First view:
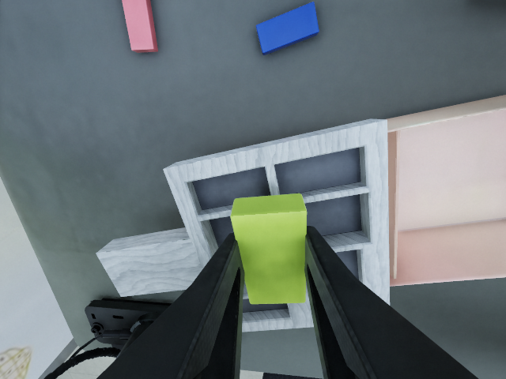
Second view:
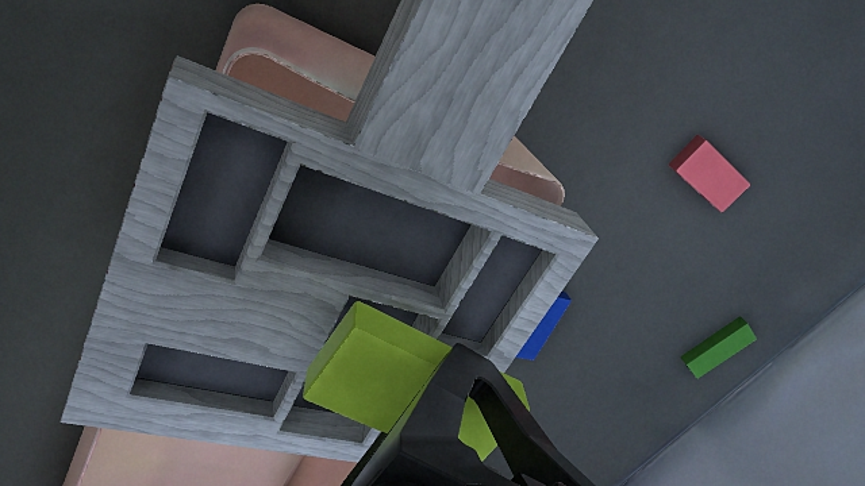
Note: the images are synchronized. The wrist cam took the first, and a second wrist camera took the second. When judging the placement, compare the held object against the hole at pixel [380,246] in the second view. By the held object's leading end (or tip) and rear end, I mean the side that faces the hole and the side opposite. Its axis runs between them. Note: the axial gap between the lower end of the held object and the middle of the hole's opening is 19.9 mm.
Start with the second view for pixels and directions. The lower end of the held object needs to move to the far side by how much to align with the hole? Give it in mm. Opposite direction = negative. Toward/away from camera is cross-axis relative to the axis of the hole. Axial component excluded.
-34.3
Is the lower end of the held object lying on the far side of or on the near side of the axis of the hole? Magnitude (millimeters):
Far side, 34.3 mm
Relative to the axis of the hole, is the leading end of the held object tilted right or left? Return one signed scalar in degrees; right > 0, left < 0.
8
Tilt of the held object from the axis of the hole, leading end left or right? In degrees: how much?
Right, 8°
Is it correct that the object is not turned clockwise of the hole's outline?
No
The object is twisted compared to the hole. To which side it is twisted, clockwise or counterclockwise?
Clockwise
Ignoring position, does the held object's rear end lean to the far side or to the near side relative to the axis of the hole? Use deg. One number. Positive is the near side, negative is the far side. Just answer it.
6
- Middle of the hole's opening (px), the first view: (237, 259)
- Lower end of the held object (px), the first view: (272, 244)
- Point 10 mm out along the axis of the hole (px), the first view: (234, 270)
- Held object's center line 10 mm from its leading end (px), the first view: (273, 260)
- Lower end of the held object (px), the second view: (417, 374)
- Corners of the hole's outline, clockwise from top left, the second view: (300, 163), (494, 232), (444, 312), (257, 261)
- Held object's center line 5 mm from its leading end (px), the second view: (417, 386)
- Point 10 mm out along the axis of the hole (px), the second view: (386, 265)
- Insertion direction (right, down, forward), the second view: [-0.23, -0.54, 0.81]
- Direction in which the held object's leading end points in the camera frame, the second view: [-0.07, -0.48, 0.87]
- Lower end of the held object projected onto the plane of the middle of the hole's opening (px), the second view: (404, 330)
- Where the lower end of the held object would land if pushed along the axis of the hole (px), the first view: (272, 224)
